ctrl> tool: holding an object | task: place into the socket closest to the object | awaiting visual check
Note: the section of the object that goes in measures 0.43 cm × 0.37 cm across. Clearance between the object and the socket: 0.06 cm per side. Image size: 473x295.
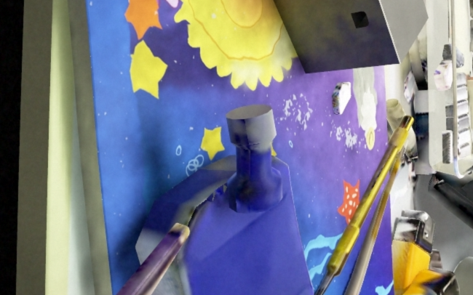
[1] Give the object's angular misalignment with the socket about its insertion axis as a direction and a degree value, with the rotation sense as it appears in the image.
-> clockwise 16.0 deg

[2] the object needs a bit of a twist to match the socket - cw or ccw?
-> ccw
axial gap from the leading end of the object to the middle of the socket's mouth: 87.9 mm
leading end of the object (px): (185, 226)
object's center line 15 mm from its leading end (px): (145, 282)

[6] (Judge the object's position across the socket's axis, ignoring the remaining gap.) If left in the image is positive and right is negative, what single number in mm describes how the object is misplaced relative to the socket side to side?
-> +3.4 mm

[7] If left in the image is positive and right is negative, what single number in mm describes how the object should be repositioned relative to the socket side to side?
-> -3.4 mm

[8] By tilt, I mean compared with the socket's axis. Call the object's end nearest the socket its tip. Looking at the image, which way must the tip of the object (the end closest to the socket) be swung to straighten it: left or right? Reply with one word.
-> right

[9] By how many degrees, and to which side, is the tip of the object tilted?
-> 2.3° to the left
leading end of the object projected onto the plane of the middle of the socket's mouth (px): (343, 23)

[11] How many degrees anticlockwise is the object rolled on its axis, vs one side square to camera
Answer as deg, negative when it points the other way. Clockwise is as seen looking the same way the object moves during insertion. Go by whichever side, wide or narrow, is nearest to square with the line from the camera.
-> 35.6

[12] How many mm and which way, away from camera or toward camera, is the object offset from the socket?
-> 4.9 mm away from the camera.

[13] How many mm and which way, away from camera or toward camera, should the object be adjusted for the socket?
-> 4.9 mm toward the camera.
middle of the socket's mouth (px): (360, 19)
